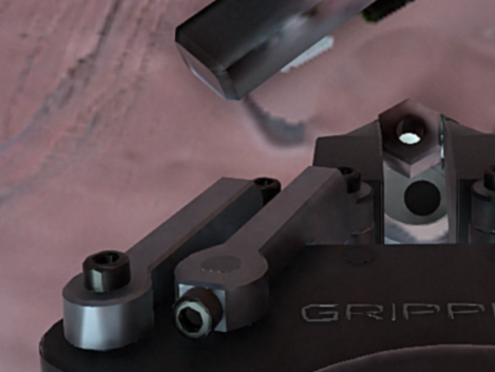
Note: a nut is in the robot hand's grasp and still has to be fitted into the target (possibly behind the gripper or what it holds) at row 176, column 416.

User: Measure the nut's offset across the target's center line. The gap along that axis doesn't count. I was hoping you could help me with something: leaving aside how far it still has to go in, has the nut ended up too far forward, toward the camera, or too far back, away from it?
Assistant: forward
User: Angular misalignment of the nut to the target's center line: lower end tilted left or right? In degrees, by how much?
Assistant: 0°
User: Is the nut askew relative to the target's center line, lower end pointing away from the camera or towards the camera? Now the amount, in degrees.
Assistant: 0°
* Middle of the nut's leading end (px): (409, 146)
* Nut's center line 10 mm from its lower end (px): (409, 129)
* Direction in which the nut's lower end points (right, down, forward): [0.01, 0.51, 0.86]
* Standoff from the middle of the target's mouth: 27 mm
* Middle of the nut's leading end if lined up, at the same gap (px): (418, 134)
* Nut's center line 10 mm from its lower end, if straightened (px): (409, 129)
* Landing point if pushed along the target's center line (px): (407, 187)
